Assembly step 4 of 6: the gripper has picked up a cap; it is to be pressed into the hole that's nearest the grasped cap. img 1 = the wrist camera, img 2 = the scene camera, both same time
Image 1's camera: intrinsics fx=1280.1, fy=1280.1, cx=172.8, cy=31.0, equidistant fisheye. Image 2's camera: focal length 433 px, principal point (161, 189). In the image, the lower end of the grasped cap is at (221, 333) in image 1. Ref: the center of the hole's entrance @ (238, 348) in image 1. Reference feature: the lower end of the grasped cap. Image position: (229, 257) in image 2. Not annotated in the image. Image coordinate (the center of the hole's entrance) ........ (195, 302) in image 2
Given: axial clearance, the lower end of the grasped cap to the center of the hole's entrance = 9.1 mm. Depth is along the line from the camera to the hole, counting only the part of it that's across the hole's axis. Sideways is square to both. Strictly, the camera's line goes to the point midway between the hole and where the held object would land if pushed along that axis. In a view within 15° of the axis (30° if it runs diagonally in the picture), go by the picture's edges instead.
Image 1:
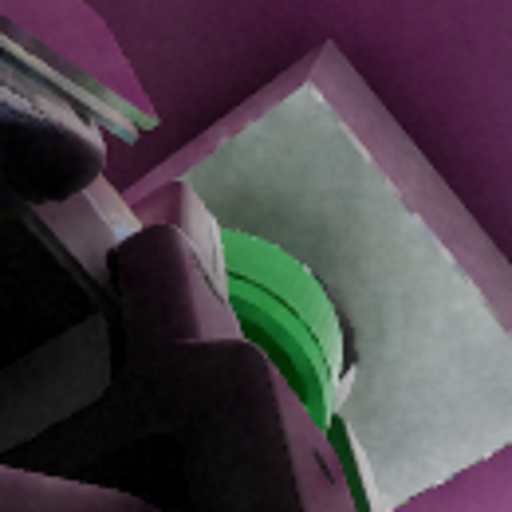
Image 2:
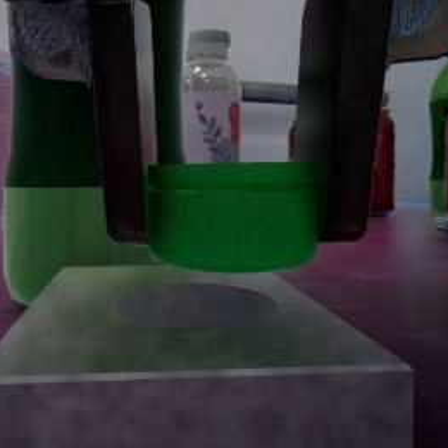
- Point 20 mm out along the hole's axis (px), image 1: (199, 433)
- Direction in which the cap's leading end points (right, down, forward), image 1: [0.24, -0.26, 0.93]
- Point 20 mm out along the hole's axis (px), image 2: (194, 195)
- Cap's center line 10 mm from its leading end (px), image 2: (229, 200)
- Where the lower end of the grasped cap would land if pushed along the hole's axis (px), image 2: (230, 308)
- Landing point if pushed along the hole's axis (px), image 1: (238, 298)
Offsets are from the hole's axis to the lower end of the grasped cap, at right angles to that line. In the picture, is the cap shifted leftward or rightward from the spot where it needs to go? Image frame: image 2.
It's shifted rightward.
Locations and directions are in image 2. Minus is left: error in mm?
6.2 mm
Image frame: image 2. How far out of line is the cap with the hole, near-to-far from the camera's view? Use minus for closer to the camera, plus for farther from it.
-3.6 mm
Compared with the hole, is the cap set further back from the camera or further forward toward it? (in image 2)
Further forward
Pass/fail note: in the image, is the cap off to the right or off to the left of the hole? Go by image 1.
Off to the left
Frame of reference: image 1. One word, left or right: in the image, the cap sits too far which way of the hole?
left
